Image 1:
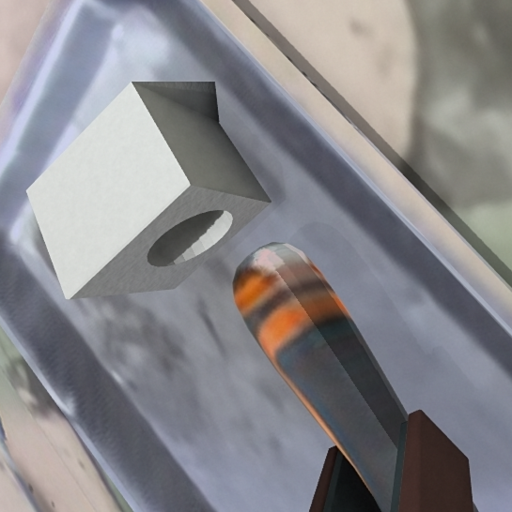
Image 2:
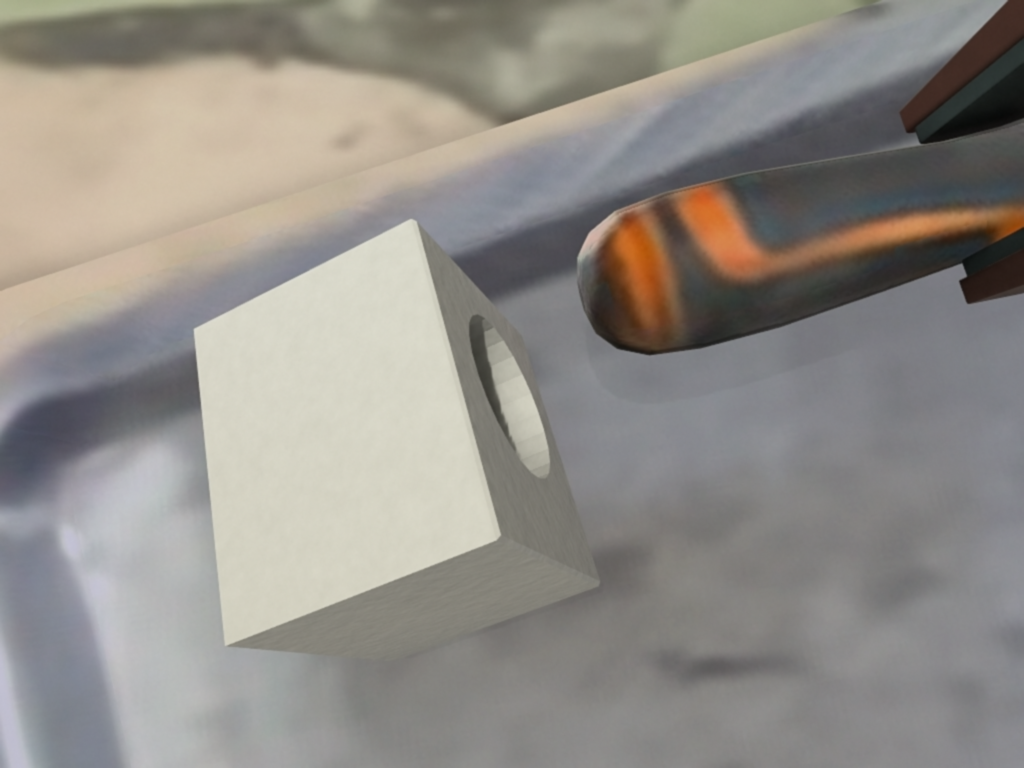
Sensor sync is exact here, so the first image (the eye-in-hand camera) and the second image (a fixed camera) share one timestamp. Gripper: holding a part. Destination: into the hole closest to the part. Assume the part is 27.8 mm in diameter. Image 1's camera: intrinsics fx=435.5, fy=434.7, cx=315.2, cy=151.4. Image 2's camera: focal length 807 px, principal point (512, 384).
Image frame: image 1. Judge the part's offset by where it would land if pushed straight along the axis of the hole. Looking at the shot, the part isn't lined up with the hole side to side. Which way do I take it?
Left
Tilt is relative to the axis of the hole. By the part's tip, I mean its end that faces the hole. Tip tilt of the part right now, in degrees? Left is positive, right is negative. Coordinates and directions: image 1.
+4°
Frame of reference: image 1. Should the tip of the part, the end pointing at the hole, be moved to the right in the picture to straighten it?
Yes
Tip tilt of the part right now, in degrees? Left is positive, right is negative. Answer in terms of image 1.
+4°
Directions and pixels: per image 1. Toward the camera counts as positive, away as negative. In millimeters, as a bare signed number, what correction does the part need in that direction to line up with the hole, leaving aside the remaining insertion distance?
-3.5
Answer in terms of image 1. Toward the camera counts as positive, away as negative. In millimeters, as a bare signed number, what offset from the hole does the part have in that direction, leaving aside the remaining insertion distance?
3.5
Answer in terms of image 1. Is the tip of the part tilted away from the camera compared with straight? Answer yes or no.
no
